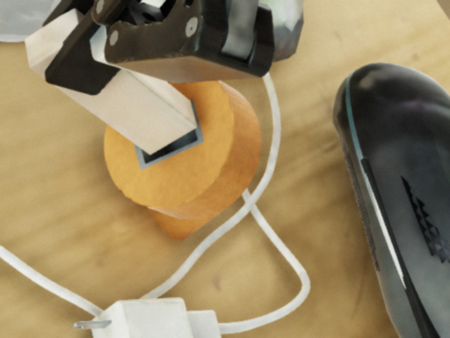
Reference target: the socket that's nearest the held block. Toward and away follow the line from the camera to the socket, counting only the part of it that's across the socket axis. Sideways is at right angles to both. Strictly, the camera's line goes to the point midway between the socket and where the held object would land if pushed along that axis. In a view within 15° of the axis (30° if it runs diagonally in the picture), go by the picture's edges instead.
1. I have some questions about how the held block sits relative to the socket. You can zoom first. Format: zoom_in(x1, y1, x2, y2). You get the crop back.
zoom_in(90, 20, 280, 210)
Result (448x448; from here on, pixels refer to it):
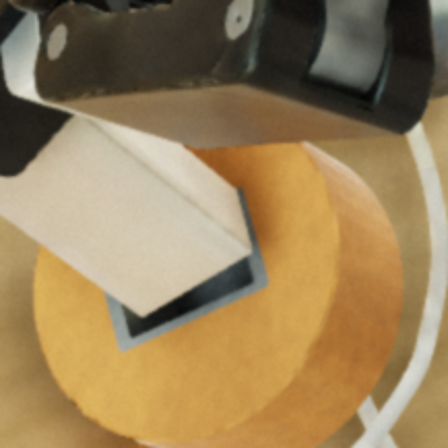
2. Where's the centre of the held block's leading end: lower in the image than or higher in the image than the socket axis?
higher
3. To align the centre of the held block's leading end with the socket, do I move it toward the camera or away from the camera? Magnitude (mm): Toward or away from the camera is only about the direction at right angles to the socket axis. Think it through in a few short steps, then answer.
Leading end at (189, 254), socket at (180, 269)
Gap along the axis ≈ 5.8 mm
Pushed straight in, it lands at (206, 262)
Its miss has a component of 19.3 px toward the camera
Scale that way ≈ 4.96 px/mm
Offset = 19.3 / 4.96 = 3.9 mm
=> away, 3.9 mm
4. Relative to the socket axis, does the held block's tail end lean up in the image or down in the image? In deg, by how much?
up, 8°
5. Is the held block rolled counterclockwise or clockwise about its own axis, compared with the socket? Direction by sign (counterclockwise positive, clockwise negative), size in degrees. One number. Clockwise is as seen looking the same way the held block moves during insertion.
5
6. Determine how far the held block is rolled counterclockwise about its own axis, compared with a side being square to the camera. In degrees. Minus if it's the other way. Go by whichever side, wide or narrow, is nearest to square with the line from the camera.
-29
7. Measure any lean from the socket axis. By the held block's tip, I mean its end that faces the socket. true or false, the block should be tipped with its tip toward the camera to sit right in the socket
false
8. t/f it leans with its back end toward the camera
false
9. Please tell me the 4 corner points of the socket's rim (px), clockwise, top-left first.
(109, 257), (231, 200), (254, 282), (130, 339)
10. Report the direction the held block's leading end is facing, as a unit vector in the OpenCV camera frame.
[0.53, 0.41, 0.75]
